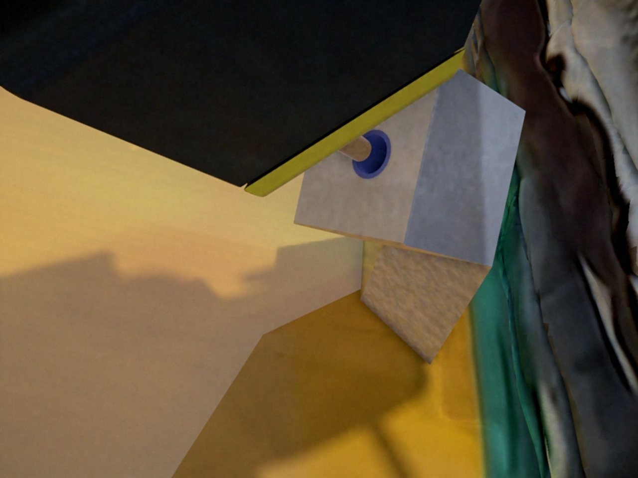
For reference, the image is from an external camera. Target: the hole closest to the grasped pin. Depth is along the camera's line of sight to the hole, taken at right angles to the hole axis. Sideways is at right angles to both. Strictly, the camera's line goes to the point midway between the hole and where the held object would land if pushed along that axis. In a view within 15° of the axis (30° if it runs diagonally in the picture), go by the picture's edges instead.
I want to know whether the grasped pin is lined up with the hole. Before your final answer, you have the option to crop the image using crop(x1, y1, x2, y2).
crop(320, 90, 420, 190)
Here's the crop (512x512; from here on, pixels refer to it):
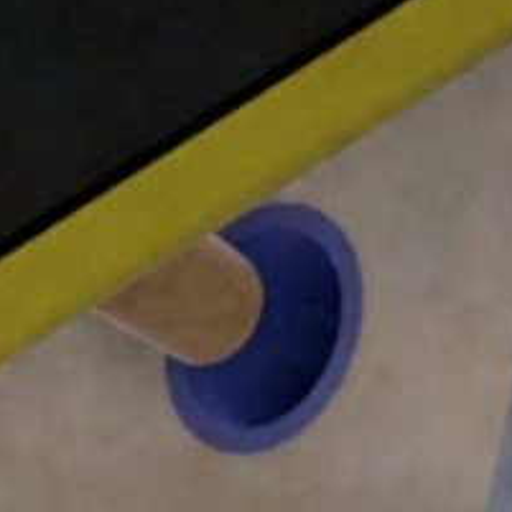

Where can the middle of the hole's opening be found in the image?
(261, 328)

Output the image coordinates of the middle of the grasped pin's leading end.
(215, 311)

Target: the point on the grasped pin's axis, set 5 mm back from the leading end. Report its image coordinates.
(164, 278)

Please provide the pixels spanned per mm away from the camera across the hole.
15.4

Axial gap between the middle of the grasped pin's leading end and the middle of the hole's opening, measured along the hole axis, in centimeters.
0.34 cm

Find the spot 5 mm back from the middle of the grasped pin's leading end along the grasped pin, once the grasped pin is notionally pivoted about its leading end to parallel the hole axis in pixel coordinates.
(143, 282)

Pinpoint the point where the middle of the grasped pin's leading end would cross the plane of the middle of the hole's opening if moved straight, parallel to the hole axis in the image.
(261, 329)

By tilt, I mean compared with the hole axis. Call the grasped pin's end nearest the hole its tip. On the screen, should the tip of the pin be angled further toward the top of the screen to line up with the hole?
Yes

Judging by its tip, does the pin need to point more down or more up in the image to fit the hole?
up

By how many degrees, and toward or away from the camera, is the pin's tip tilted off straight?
12 degrees, away from the camera.

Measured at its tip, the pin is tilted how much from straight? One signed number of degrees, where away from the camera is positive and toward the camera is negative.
+12°

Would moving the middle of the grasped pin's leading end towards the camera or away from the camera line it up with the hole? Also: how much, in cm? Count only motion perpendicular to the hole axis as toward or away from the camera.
0.01 cm away
